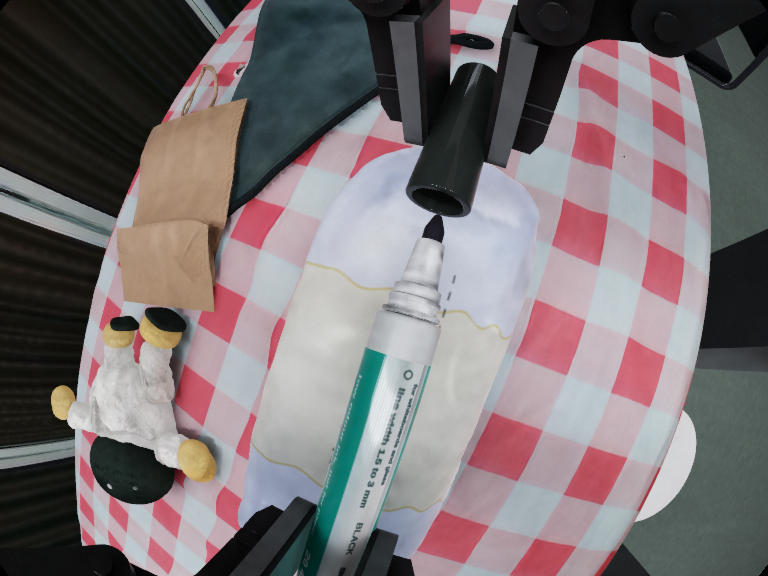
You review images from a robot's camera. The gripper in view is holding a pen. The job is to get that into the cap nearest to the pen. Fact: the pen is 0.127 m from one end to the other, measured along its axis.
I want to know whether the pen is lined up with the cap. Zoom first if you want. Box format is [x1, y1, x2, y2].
[350, 160, 520, 330]
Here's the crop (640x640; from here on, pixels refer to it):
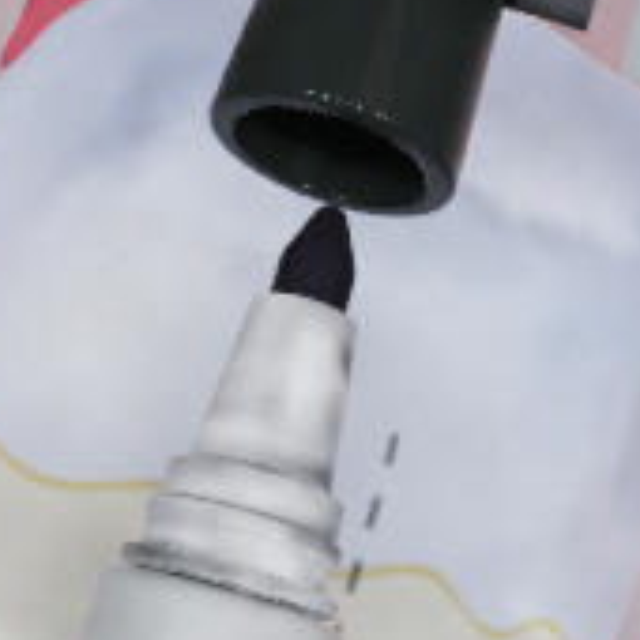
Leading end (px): (333, 209)
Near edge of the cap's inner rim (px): (341, 119)
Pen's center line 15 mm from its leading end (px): (274, 423)
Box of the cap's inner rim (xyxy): [233, 107, 426, 206]
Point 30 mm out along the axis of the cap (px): (169, 615)
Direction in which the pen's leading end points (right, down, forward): [0.29, -0.95, 0.13]
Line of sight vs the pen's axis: 67.4°
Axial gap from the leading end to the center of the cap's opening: 1.5 mm
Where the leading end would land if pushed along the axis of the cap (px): (339, 190)
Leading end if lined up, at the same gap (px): (322, 179)
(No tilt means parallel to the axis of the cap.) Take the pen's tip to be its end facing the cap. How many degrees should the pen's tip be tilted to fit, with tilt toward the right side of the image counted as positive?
3.3°
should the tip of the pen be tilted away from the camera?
no
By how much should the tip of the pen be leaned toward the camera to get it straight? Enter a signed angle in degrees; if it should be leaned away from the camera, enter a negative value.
2.4°
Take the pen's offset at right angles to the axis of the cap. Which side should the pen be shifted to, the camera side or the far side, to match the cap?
The camera side, 4.5 mm.
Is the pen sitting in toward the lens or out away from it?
out
